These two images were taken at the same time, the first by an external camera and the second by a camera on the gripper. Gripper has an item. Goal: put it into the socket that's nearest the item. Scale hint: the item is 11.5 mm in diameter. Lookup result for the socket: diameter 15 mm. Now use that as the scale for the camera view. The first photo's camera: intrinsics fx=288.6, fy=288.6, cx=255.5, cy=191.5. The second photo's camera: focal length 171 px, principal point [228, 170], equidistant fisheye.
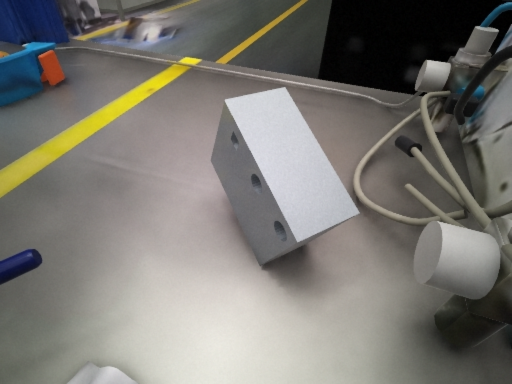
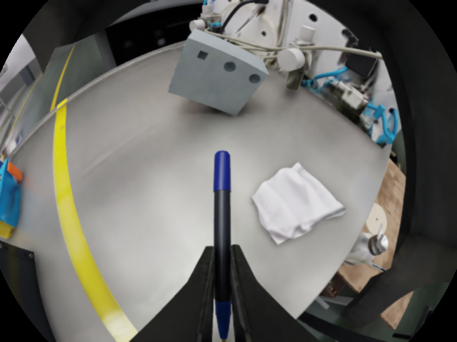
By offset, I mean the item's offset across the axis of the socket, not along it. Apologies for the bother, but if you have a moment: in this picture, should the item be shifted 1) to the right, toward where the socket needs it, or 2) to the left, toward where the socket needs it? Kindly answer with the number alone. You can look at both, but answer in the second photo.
1
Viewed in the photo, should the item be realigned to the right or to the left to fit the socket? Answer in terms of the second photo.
Right
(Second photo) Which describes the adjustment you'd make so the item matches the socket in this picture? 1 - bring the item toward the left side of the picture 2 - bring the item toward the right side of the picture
2
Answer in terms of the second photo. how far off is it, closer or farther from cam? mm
farther, 3.3 mm
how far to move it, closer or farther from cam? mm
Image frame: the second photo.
closer, 3.3 mm
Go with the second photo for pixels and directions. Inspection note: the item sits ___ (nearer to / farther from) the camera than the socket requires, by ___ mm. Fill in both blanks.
Farther from, 3.3 mm
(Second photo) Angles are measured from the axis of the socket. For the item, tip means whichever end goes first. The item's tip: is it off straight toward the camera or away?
Toward, by 8.6°.
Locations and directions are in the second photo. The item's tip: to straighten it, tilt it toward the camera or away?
Away, by 8.6°.
